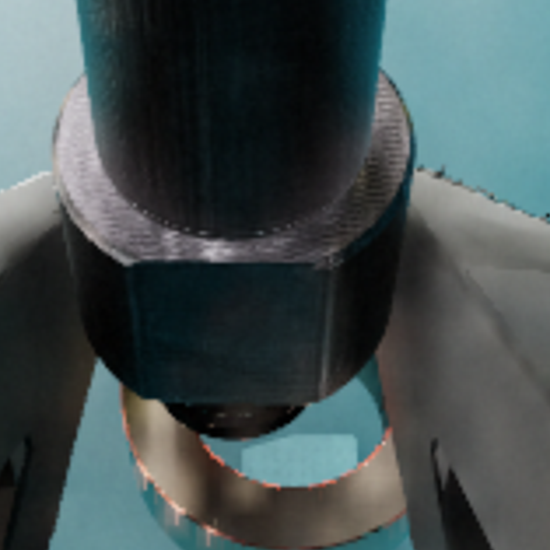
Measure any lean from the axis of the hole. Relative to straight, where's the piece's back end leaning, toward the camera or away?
It's leaning away from the camera.
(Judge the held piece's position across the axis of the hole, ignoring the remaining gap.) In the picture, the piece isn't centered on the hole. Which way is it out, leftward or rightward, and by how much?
Leftward, 4 mm
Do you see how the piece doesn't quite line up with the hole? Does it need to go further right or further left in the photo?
It needs to go further right.
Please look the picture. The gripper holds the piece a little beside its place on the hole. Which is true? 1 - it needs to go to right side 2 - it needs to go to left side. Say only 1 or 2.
1
